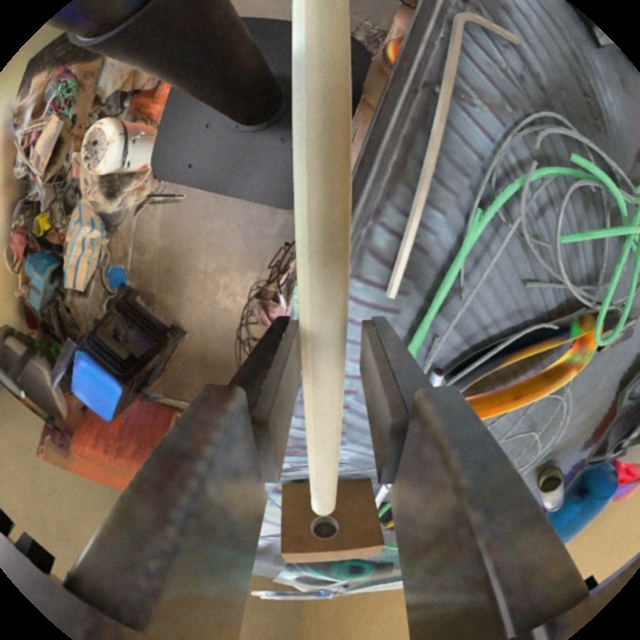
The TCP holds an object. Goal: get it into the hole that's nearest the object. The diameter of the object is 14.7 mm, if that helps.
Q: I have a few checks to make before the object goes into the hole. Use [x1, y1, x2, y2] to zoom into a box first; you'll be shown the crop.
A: [270, 470, 400, 600]
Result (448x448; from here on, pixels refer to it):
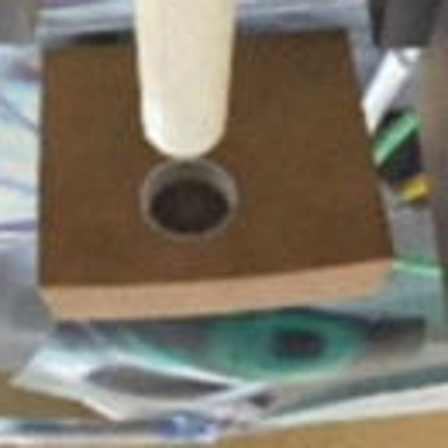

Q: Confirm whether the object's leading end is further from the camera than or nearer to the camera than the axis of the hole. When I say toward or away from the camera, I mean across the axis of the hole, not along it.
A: nearer

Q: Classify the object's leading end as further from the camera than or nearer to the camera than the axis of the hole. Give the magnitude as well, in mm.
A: nearer, 5.8 mm

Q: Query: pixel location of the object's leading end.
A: [184, 123]

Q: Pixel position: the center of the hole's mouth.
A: [188, 197]

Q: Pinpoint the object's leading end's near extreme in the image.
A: [185, 158]

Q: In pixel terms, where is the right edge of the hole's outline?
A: [233, 195]

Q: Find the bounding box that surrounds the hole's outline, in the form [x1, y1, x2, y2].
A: [144, 161, 232, 235]

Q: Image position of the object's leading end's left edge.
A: [143, 124]

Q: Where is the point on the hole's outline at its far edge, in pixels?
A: [187, 160]

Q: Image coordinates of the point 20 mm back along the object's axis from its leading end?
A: [184, 80]

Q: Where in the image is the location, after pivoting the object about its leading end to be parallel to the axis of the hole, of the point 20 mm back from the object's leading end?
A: [182, 77]

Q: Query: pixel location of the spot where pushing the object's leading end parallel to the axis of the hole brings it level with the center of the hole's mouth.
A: [188, 219]
